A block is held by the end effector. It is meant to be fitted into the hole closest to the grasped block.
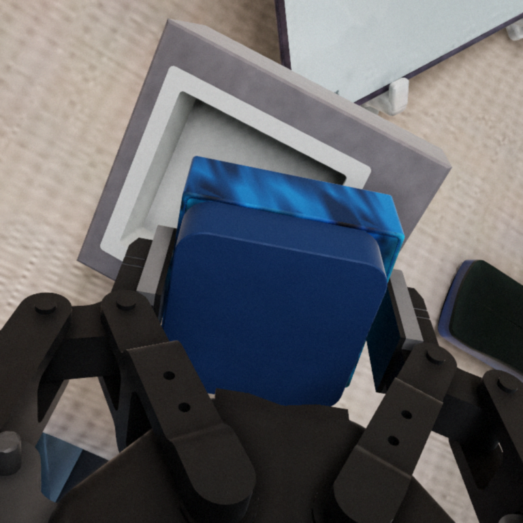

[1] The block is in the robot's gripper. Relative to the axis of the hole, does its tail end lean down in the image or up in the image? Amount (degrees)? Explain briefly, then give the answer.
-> Leading end at (275, 257)
30 mm back along its center line: (275, 313)
If it were straight, that would be at (257, 288)
The difference has a component of 25.9 px down in the image
At about 3.07 px/mm, that's 25.9 / 3.07 = 8.4 mm
Its tail end leans asin(8.4 / 30) = 16° that way, so its leading end points up in the image
Answer: 16° down
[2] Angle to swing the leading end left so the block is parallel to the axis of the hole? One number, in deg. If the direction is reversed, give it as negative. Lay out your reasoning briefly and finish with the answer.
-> Leading end at (275, 257)
30 mm back along its center line: (275, 313)
If it were straight, that would be at (257, 288)
The difference has a component of 16.9 px right
At about 3.26 px/mm, that's 16.9 / 3.26 = 5.2 mm
Its tail end leans asin(5.2 / 30) = 10° that way, so its leading end points left
Answer: -10
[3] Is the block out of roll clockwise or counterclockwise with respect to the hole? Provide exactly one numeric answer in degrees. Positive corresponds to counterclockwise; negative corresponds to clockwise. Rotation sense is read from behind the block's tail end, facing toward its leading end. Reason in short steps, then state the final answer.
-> Across its leading end, its midline runs from (179, 238) to (369, 275)
Matched to the hole, that would run from (183, 222) to (361, 290)
So it's rolled about 12° counterclockwise
Answer: 12
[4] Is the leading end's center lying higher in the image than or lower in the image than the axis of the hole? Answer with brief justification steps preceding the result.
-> Leading end at (275, 257), hole at (229, 215)
Gap along the axis ≈ 17.6 mm
Pushed straight in, it lands at (284, 243)
Its miss has a component of 24.7 px down in the image
Scale that way ≈ 2.58 px/mm
Offset = 24.7 / 2.58 = 9.6 mm
Answer: lower
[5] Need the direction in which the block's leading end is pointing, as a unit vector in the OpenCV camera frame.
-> [0.02, -0.57, 0.82]
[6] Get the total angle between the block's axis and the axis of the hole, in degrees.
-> 19
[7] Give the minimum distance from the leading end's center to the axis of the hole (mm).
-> 23.2
